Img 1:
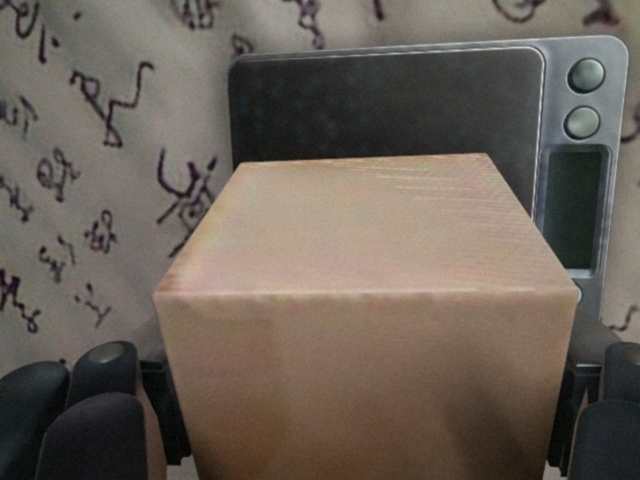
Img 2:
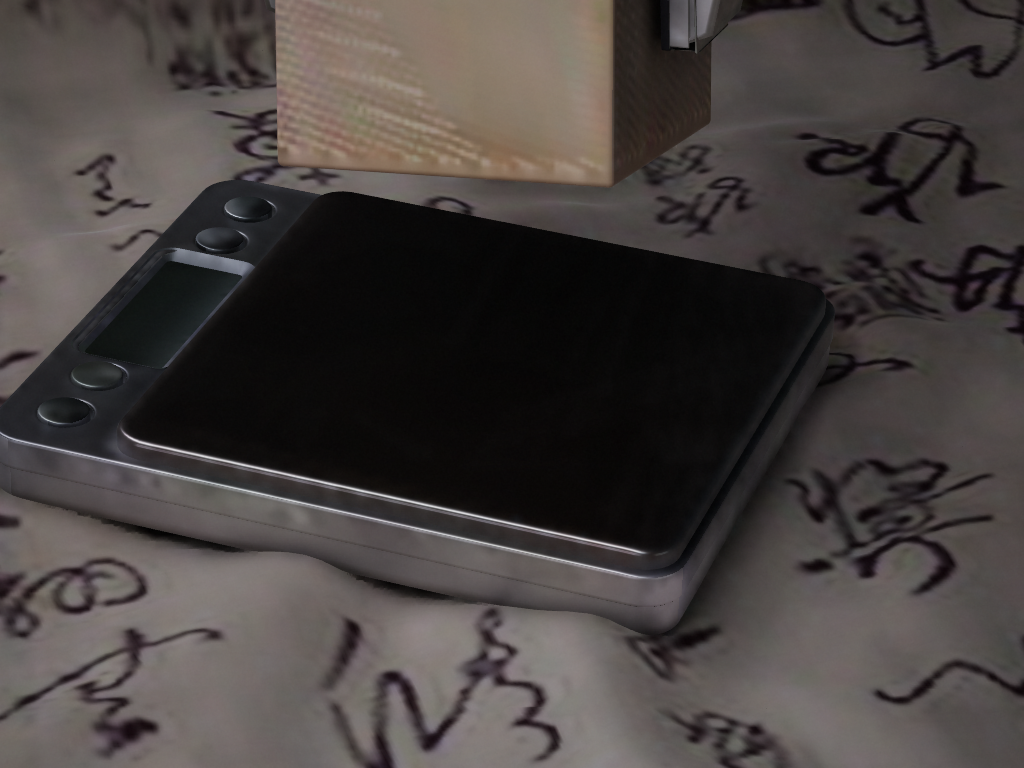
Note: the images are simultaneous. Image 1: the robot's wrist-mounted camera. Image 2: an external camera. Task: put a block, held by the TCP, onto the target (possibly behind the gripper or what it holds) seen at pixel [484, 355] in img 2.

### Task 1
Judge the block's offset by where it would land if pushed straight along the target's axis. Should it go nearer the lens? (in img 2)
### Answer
Yes
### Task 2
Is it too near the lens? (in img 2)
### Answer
No
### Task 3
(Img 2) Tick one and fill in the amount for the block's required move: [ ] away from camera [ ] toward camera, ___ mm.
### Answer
Toward camera, 7.4 mm
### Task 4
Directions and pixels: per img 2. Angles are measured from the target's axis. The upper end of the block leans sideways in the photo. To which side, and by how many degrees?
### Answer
Left, 3.0°
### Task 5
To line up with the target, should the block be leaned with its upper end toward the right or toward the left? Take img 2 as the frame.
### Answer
Its upper end should be leaned toward the right.
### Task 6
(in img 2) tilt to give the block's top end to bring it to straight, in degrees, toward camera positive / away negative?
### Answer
+15.4°
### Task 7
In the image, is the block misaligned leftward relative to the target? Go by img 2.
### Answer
No
